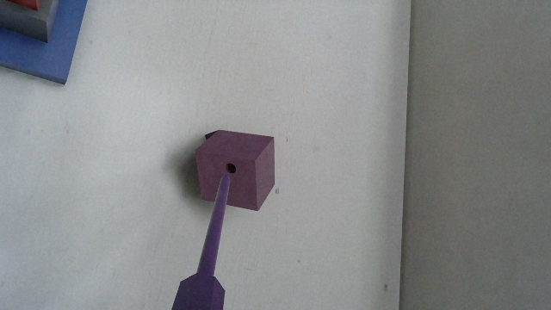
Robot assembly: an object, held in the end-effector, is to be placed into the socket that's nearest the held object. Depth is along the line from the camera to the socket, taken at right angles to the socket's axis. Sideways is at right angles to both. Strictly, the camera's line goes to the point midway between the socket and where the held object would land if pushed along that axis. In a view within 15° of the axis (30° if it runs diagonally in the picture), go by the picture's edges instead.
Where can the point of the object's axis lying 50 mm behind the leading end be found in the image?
[220, 203]

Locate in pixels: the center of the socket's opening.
[230, 168]

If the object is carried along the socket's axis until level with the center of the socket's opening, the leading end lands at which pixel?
[234, 165]

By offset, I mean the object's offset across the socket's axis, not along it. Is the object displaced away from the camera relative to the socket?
No

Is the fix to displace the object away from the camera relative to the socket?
Yes

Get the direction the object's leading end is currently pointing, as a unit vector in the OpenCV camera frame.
[-0.07, -0.25, 0.97]

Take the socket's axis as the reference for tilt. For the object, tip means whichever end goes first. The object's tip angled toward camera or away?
away

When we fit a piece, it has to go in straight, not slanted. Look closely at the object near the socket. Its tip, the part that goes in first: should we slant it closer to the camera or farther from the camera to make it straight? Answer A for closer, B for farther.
A

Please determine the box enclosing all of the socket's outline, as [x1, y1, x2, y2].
[225, 163, 236, 173]

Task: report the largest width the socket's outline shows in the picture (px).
12 px

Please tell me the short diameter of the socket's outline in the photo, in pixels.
9 px
